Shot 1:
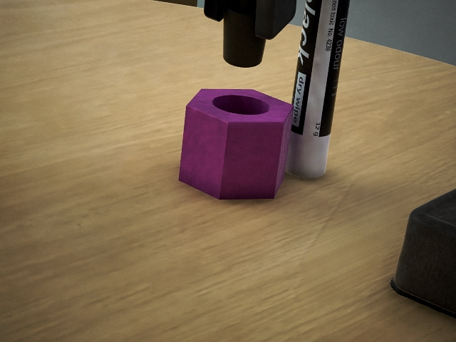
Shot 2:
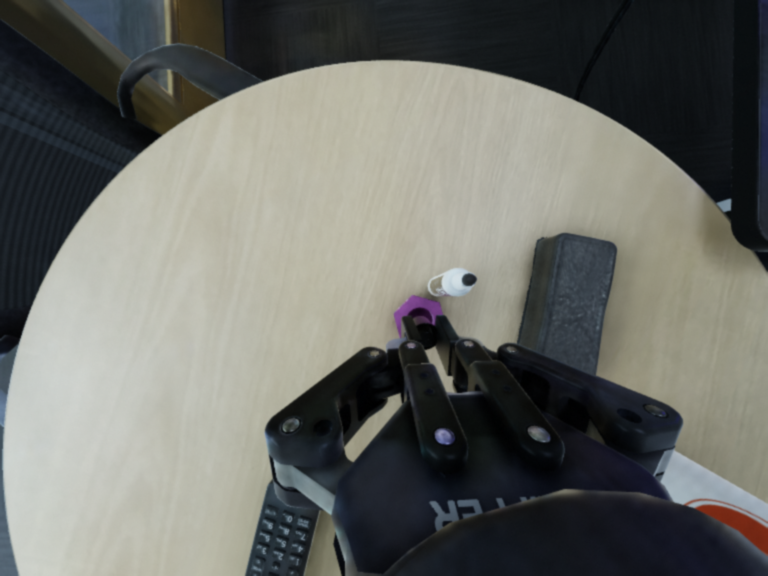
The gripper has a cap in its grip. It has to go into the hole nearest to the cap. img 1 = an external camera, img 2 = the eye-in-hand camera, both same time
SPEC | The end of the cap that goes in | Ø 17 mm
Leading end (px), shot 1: [242, 58]
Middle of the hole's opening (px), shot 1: [241, 104]
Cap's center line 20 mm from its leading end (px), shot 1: [247, 11]
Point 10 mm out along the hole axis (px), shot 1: [244, 80]
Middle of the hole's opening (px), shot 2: [420, 321]
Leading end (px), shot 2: [419, 325]
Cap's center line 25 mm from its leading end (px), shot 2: [425, 338]
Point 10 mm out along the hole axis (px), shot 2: [420, 323]
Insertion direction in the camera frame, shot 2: [0.07, 0.02, 1.00]
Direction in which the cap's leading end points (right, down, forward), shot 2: [-0.01, -0.17, 0.99]
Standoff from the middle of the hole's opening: 19 mm
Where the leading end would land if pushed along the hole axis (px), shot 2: [418, 322]
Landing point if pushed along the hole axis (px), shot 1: [236, 104]

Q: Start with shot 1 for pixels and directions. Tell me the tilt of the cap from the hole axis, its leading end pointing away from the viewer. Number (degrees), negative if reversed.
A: 12

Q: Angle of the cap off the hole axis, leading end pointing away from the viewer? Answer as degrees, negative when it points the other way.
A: 12

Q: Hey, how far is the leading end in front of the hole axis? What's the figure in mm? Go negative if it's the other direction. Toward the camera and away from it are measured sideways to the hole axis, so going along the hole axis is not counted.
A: 0

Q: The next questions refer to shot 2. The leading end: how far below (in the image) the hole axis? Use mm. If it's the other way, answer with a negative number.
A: 1

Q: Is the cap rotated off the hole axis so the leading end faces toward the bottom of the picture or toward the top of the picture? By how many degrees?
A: Up, 11 deg

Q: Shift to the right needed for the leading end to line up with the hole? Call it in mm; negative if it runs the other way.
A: 1
